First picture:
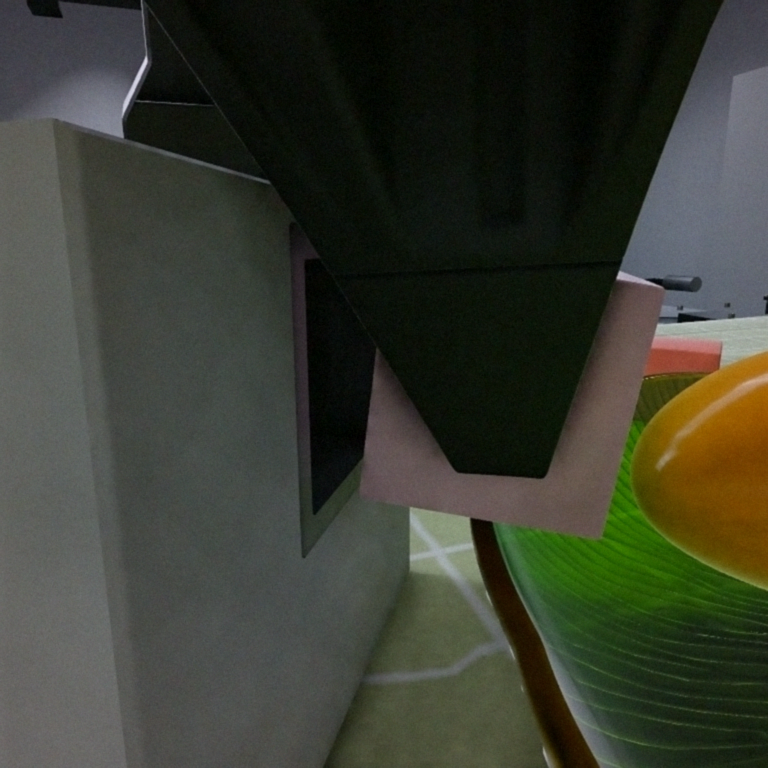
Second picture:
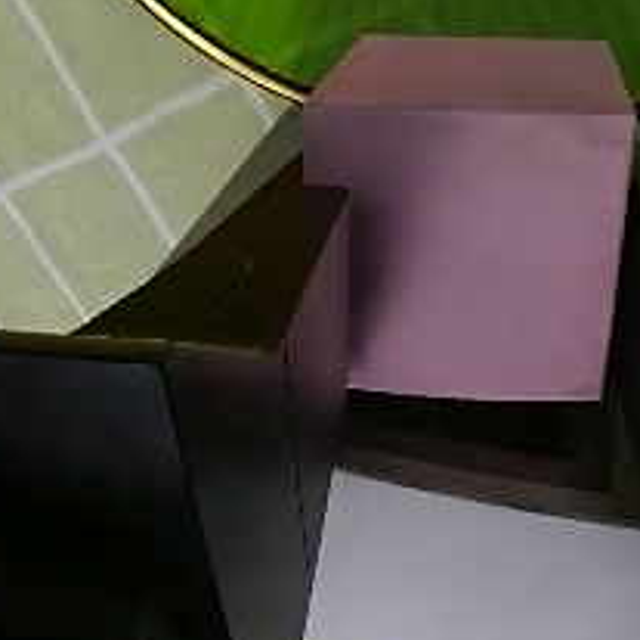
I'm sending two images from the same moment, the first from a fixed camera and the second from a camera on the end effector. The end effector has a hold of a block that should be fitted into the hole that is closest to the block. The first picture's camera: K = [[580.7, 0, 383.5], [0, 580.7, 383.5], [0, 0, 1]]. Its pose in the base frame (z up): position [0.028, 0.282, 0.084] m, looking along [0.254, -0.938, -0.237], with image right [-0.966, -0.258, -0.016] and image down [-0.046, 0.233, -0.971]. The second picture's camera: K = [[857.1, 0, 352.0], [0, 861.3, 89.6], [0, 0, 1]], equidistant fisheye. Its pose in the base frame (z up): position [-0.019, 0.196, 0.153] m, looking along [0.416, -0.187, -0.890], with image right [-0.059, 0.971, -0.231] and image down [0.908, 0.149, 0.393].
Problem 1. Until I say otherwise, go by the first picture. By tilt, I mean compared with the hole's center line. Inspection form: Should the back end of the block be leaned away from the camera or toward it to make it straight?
The back end should be leaned 9° toward the camera.
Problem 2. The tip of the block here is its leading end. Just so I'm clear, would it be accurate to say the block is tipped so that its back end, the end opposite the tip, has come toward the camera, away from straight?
No
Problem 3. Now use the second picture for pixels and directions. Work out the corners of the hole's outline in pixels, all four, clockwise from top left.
(371, 248), (591, 290), (579, 463), (299, 404)
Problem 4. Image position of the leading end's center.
(469, 323)
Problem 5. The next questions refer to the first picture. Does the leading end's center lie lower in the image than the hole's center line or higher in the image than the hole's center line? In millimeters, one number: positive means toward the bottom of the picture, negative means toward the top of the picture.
-3
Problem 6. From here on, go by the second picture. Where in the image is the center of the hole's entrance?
(463, 343)
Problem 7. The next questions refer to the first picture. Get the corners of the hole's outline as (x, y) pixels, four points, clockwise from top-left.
(303, 256), (377, 258), (379, 443), (312, 516)
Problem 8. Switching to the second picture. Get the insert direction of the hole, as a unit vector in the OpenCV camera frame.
[-0.06, 0.91, 0.42]
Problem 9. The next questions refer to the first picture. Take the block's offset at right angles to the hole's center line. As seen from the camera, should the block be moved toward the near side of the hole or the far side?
far
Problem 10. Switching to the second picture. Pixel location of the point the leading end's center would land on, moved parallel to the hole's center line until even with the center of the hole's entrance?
(462, 358)
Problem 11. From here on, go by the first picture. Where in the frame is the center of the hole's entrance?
(349, 370)
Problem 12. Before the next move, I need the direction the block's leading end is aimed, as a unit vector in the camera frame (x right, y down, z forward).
[-0.98, -0.15, 0.10]
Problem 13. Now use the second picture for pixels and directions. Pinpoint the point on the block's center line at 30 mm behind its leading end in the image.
(474, 98)
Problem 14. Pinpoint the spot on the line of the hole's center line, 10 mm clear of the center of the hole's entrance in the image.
(473, 285)
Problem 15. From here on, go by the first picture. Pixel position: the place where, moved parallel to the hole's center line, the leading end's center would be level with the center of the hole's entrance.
(348, 352)
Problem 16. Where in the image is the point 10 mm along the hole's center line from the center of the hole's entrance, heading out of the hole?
(409, 373)
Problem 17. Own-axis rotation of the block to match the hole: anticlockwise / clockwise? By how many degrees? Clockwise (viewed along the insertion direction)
clockwise, 3 deg
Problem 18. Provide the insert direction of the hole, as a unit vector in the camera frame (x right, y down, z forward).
[-0.96, -0.05, 0.26]
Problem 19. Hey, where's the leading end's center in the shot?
(384, 353)
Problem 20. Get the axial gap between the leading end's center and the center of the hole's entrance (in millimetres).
6 mm
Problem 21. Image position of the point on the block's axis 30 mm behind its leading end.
(577, 383)
